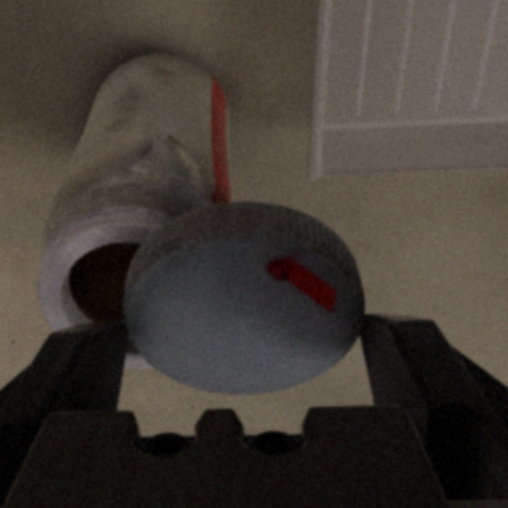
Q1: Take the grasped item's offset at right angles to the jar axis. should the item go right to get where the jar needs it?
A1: no

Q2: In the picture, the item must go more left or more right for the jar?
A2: More left

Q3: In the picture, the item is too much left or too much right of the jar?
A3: Too much right

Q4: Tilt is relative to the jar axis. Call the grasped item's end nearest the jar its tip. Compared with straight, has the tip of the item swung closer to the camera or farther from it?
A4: closer

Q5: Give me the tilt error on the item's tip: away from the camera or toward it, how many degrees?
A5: Toward the camera, 5°

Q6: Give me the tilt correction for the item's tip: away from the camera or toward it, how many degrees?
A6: Away from the camera, 5°

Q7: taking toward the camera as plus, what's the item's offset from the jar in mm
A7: +8.2 mm

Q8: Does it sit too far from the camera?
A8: No.
